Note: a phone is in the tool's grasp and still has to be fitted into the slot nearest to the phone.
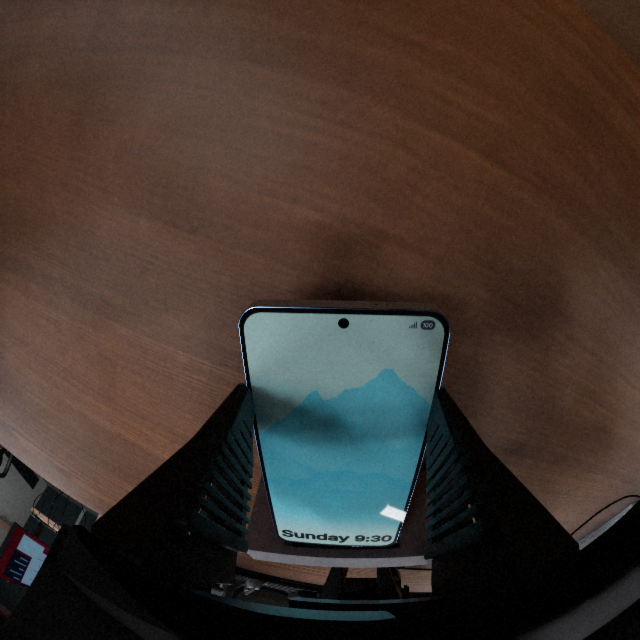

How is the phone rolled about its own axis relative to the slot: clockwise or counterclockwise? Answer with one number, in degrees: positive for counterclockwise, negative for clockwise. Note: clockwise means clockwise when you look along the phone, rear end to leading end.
2
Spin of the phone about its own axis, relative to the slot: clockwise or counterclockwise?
Counterclockwise
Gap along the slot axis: 8.4 mm
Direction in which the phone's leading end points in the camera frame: [0.01, 0.93, 0.37]
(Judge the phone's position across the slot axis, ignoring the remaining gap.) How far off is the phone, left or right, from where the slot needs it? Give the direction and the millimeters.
2.9 mm left
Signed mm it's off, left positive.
2.9 mm
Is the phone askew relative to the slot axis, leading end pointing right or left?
Left
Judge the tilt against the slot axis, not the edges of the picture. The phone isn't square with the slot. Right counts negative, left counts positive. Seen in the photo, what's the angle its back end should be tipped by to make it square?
12°
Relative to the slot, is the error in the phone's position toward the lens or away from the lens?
Toward the lens
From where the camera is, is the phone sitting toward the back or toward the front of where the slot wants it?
front
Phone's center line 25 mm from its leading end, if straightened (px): (329, 527)
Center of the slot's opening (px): (341, 541)
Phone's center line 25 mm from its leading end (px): (337, 520)
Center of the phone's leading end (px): (335, 541)
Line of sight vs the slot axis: 20°
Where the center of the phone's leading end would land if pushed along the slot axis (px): (337, 545)
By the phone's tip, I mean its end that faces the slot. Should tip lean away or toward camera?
away
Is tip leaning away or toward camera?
toward
